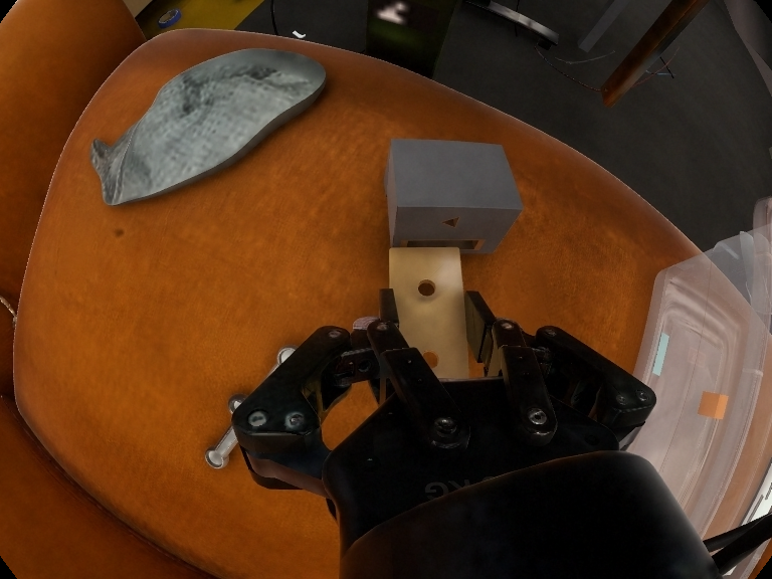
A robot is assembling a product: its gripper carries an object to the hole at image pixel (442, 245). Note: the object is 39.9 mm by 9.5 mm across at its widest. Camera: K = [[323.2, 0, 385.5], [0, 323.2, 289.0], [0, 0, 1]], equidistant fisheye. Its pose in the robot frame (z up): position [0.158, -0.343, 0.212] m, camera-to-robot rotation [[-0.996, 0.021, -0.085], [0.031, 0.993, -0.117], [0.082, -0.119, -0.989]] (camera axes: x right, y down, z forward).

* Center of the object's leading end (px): [424, 250]
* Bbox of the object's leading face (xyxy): [389, 246, 459, 255]
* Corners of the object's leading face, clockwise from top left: [389, 247], [459, 246], [456, 254], [389, 255]
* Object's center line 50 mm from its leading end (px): [427, 336]
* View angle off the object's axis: 63.1°
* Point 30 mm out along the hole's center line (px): [449, 294]
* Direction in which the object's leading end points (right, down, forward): [0.00, -0.94, 0.35]
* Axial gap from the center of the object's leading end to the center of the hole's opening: 1.6 mm
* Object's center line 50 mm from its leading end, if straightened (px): [433, 336]
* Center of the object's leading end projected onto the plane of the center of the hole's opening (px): [423, 248]
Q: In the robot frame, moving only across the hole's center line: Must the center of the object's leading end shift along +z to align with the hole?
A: Yes
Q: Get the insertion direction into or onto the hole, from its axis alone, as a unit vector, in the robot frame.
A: [0.00, -0.97, -0.26]
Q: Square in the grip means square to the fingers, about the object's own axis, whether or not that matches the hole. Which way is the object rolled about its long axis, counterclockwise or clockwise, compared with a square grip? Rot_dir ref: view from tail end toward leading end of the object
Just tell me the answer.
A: Counterclockwise
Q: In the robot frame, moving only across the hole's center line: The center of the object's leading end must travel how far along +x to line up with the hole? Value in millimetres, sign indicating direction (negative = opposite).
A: -10.4
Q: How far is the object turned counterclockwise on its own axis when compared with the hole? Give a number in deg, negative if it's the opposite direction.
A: 5.1
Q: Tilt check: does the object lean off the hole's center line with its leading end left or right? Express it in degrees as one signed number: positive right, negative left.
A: 3.2
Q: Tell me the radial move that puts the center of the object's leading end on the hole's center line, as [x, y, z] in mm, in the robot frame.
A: [-10.4, -1.0, 3.7]
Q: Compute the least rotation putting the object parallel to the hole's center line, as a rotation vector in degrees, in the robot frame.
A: [1, -1, 3]
